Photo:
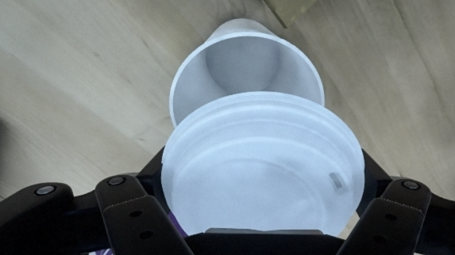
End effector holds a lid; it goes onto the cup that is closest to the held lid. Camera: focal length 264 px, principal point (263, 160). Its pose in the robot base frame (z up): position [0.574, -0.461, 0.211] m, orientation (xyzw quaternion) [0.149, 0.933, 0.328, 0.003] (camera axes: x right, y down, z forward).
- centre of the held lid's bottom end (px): (262, 185)
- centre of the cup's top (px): (249, 114)
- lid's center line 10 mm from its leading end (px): (262, 202)
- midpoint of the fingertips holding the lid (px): (263, 157)
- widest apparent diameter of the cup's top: 156 px
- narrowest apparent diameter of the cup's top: 141 px
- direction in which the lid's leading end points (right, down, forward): [0.01, -0.61, 0.79]
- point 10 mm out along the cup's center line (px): (250, 124)
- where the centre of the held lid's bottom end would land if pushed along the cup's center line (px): (256, 137)
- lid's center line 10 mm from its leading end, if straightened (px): (265, 202)

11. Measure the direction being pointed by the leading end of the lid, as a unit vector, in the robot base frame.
[-0.09, 0.04, -0.99]

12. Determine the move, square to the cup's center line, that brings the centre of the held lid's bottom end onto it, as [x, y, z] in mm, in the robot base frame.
[-0.5, -13.9, 0.0]

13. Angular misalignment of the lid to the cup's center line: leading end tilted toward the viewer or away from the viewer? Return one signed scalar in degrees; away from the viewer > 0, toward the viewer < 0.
1

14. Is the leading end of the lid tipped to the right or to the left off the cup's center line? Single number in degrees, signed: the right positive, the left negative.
6

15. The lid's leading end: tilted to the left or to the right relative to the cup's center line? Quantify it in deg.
right, 6°

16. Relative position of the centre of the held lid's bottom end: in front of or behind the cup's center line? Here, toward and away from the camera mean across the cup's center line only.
behind

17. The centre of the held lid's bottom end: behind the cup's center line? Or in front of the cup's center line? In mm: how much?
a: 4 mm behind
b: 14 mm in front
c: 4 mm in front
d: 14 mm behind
d
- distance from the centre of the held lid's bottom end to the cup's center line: 14 mm
